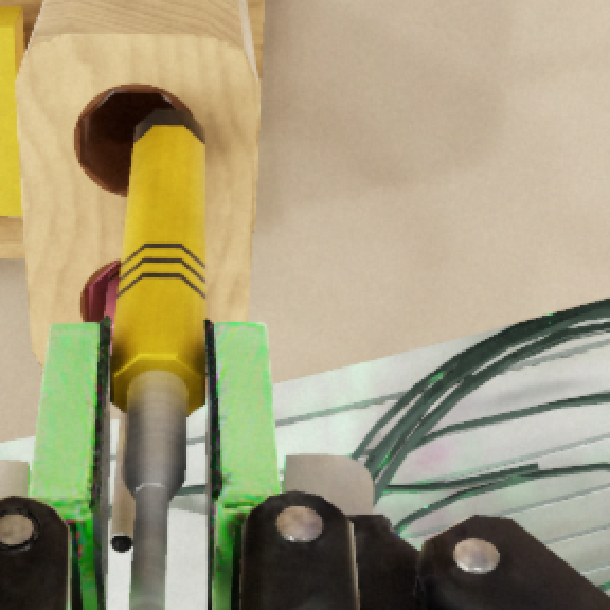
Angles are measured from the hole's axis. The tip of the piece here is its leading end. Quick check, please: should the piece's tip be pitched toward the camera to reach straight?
No

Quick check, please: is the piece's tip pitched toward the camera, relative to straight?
Yes

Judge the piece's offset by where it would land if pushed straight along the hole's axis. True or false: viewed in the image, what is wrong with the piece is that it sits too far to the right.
True

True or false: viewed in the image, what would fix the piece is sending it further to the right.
False

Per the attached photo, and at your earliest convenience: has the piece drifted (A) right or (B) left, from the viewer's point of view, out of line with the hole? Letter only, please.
A

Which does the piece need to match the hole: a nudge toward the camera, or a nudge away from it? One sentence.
It needs a nudge away from the camera.

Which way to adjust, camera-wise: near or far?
Far.
